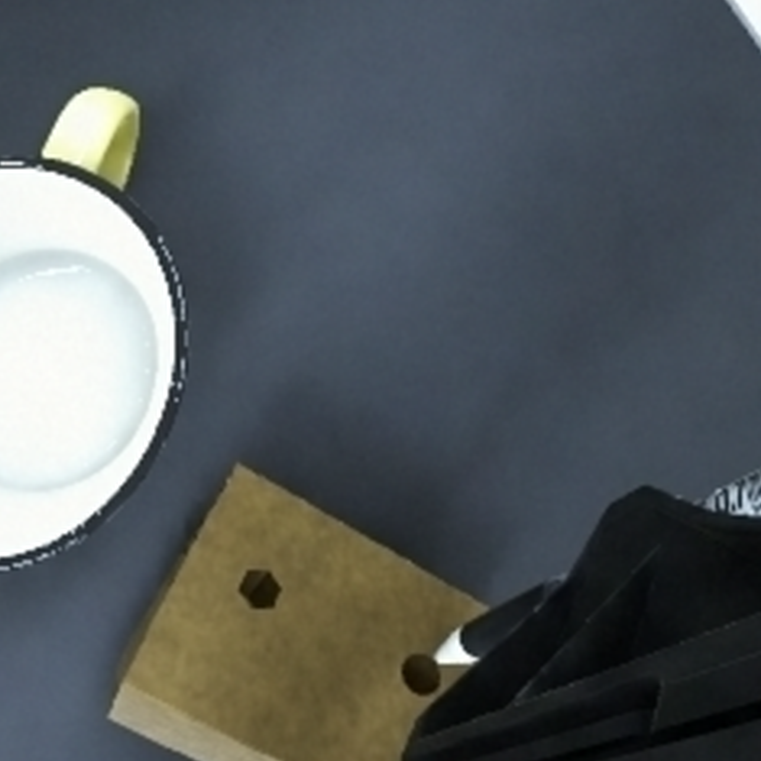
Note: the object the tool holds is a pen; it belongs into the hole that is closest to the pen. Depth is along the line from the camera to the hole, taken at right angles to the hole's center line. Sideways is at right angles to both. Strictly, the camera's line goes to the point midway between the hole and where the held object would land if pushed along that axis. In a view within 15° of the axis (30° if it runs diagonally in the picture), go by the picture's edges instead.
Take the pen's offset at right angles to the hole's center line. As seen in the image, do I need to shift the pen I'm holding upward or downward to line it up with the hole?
downward
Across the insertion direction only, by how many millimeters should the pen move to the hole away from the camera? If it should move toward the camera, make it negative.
-4 mm
